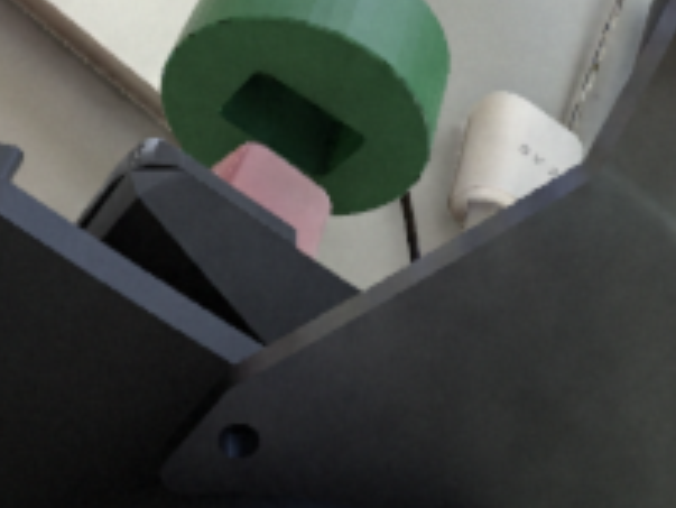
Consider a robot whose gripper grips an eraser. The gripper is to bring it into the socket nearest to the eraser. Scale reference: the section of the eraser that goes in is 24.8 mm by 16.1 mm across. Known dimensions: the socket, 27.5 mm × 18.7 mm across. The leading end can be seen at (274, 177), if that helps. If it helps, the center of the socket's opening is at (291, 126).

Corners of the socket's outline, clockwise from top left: (258, 67), (370, 139), (321, 180), (215, 113)
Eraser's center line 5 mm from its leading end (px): (265, 196)
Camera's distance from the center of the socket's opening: 21.4 cm
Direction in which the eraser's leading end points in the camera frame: [0.30, -0.74, 0.60]
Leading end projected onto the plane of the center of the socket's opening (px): (292, 128)
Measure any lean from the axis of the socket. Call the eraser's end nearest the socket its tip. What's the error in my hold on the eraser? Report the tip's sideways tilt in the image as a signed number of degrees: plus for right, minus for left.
4°
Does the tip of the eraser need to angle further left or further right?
Further left
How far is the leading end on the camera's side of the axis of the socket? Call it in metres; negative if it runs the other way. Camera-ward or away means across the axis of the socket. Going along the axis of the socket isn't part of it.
-0.001
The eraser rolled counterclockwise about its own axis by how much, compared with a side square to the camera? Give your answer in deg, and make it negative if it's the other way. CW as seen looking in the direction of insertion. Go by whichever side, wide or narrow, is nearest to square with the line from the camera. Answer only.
-19
